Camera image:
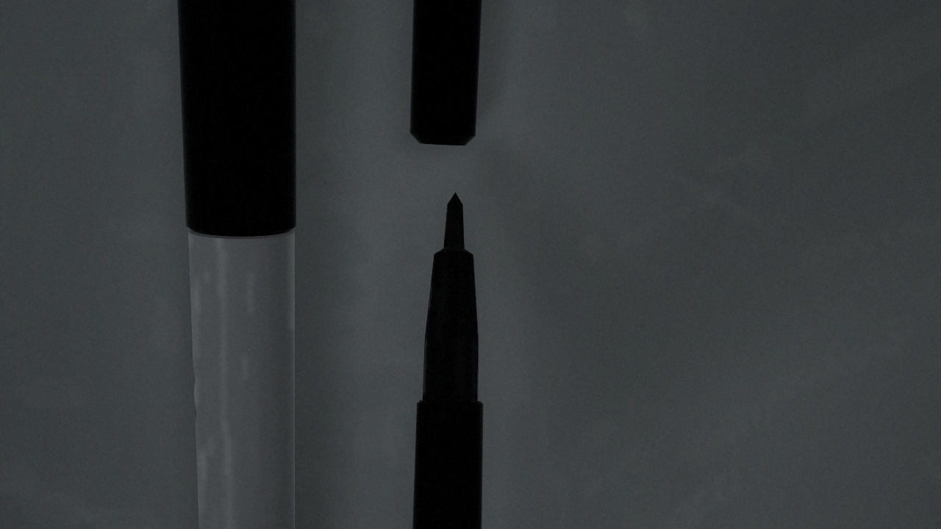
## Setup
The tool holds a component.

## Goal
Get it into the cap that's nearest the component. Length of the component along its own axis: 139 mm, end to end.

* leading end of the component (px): x=455, y=192
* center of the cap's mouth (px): x=442, y=144
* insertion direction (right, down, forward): [0.05, -0.98, -0.21]
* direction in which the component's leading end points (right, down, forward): [0.02, -0.98, 0.21]
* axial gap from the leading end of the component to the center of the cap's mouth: 7.2 mm
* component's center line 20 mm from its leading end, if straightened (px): x=450, y=316
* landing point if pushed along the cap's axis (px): x=457, y=145

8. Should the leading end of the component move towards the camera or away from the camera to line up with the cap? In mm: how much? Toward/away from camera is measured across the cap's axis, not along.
Hard to tell from this view: somewhere between 20.0 mm towards and 9.0 mm away. A closer look or another angle would help.

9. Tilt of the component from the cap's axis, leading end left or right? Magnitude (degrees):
1° left

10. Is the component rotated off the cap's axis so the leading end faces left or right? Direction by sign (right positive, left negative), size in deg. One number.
-1

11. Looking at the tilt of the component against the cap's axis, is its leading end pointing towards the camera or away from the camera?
away

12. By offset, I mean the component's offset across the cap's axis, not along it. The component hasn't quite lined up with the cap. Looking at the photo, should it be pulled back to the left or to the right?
It should be pulled back to the left.

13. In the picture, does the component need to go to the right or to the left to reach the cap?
It needs to go to the left.
